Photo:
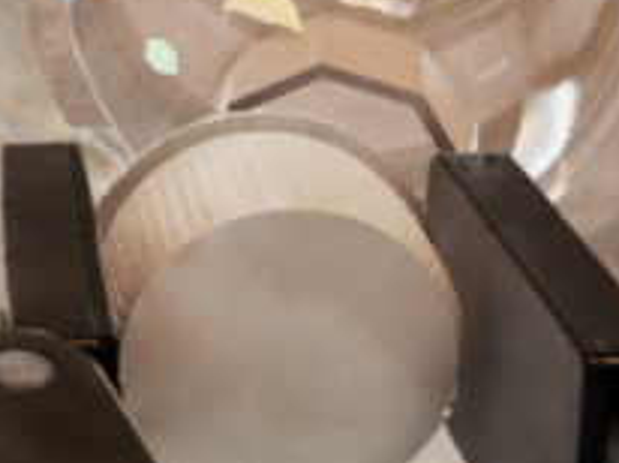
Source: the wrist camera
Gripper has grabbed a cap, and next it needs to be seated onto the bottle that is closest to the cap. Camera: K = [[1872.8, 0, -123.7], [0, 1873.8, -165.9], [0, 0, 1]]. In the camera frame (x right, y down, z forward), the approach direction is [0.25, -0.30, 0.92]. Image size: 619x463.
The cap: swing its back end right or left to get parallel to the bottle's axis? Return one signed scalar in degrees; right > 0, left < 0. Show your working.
Leading end at (255, 272)
10 mm back along its center line: (275, 329)
If it were straight, that would be at (247, 334)
The difference has a component of 28.3 px right
At about 12.49 px/mm, that's 28.3 / 12.49 = 2.3 mm
Its back end leans asin(2.3 / 10) = 13° that way, so its leading end points left
Final answer: -13

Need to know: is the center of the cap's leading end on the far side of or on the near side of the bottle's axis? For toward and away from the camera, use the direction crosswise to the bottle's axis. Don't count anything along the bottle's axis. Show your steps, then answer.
Leading end at (255, 272), bottle at (334, 185)
Gap along the axis ≈ 12.4 mm
Pushed straight on, it lands at (263, 203)
Its miss has a component of 27.5 px to the far side
Scale that way ≈ 9.63 px/mm
Offset = 27.5 / 9.63 = 2.9 mm
Final answer: Far side

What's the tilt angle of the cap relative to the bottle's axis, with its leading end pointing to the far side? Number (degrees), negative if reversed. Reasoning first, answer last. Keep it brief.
Leading end at (255, 272)
10 mm back along its center line: (275, 329)
If it were straight, that would be at (247, 334)
The difference has a component of 8.1 px to the near side
At about 10.58 px/mm, that's 8.1 / 10.58 = 0.8 mm
Its back end leans asin(0.8 / 10) = 5° that way, so its leading end points to the far side
Final answer: 5

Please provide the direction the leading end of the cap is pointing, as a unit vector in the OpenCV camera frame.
[0.02, -0.24, 0.97]

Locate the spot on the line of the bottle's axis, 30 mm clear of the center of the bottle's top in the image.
(323, 368)
